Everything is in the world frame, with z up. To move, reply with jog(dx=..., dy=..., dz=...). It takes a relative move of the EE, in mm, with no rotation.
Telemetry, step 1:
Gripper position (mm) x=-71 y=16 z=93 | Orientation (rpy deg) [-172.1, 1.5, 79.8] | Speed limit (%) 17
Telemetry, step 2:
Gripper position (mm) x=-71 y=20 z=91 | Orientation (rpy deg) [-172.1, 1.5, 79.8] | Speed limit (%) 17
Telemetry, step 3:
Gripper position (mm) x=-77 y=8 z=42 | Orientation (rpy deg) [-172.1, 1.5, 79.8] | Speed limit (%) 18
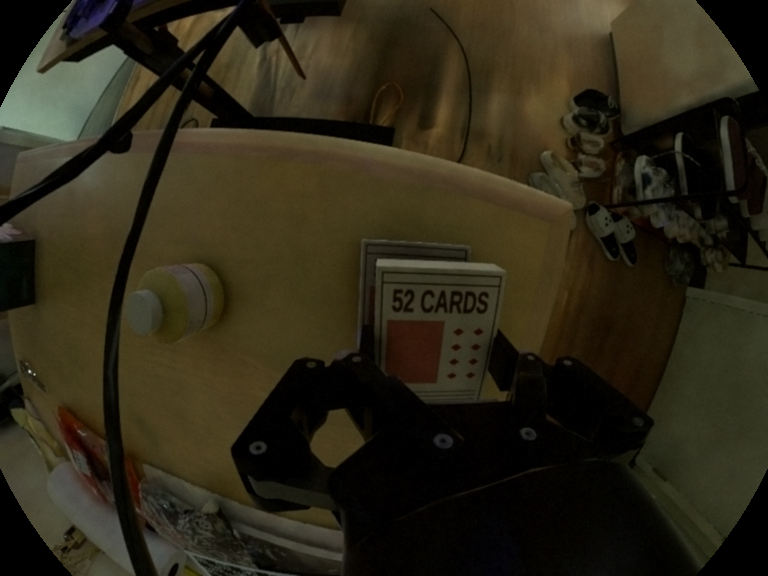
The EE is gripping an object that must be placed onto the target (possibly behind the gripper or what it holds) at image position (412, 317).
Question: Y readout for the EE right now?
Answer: 8 mm

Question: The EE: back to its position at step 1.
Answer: jog(dx=6, dy=8, dz=51)
